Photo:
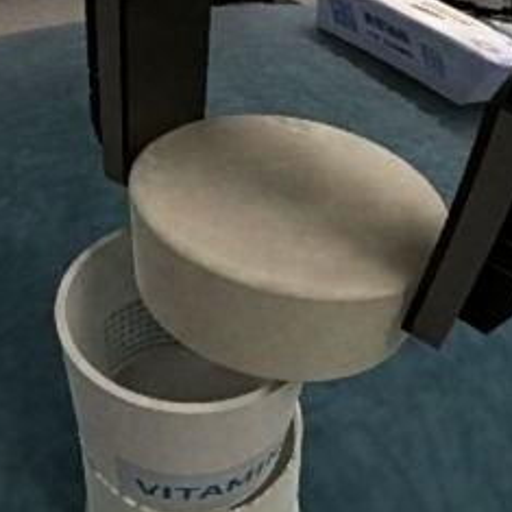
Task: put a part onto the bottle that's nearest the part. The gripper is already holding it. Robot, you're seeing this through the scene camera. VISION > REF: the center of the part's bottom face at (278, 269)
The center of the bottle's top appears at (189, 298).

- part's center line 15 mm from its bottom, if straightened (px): (291, 204)
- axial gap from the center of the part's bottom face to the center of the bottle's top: 3.0 mm
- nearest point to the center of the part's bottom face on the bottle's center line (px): (189, 286)
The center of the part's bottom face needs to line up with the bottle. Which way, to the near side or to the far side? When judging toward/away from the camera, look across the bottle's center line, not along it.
near side
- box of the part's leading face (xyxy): [134, 192, 414, 383]
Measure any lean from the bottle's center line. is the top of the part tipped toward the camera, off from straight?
no
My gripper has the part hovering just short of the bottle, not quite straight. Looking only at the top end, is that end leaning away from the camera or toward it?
Away from the camera.
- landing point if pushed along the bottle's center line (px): (276, 281)
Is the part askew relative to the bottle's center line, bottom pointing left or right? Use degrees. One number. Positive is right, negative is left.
-1
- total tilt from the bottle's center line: 3°
